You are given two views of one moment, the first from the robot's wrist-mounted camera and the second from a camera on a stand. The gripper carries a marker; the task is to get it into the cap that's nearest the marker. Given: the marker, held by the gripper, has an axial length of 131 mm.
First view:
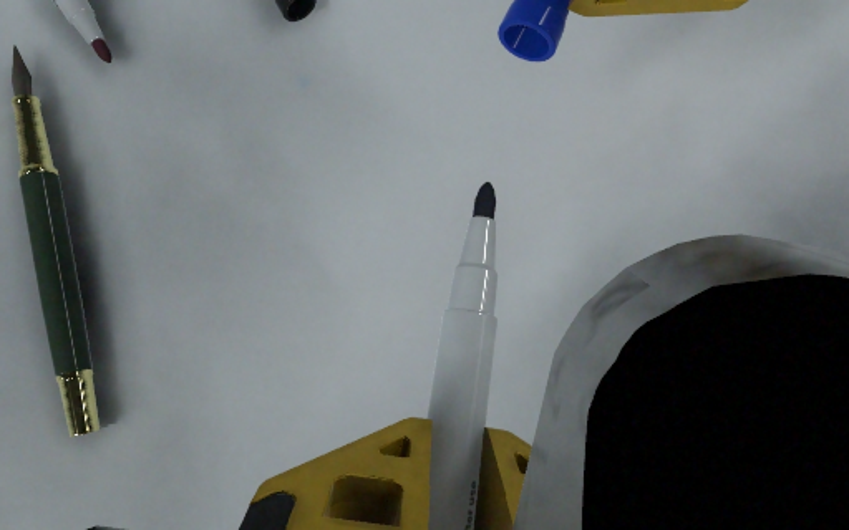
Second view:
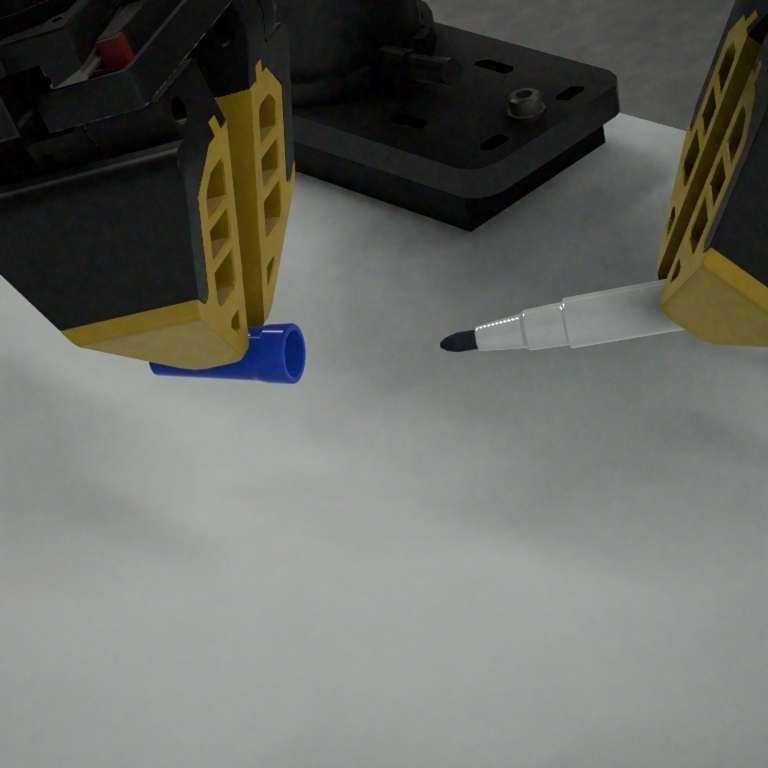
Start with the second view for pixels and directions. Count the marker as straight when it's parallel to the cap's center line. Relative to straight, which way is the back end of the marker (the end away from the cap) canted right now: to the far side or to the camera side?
Far side
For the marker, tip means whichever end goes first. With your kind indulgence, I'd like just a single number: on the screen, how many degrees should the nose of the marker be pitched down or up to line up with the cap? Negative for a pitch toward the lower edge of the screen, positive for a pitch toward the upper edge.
+9°
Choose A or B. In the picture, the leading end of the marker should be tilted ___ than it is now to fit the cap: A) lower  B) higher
B
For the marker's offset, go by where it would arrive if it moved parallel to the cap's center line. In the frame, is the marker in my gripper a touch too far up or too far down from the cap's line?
up
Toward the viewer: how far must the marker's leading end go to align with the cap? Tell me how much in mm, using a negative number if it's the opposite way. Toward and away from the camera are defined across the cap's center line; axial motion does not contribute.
5
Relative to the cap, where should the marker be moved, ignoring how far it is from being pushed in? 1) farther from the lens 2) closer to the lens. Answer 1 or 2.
2
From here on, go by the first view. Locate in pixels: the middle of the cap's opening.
(525, 42)
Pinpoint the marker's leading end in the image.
(487, 182)
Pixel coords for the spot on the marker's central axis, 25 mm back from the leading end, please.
(472, 295)
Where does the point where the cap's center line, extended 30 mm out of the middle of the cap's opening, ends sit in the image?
(473, 156)
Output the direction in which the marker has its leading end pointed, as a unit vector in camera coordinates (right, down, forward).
[0.15, -0.97, 0.21]
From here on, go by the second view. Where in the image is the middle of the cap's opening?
(294, 353)
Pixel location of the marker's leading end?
(440, 345)
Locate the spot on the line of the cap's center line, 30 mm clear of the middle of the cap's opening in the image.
(417, 353)
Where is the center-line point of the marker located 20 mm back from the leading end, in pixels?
(527, 330)
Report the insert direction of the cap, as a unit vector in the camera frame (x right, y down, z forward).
[-0.93, 0.00, 0.37]
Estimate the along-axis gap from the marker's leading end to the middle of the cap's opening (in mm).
34 mm
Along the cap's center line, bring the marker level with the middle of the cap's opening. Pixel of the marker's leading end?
(303, 346)
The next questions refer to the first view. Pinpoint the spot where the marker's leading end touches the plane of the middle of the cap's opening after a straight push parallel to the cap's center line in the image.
(545, 54)
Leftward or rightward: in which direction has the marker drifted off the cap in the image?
Rightward
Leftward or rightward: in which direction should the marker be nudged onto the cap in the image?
Leftward
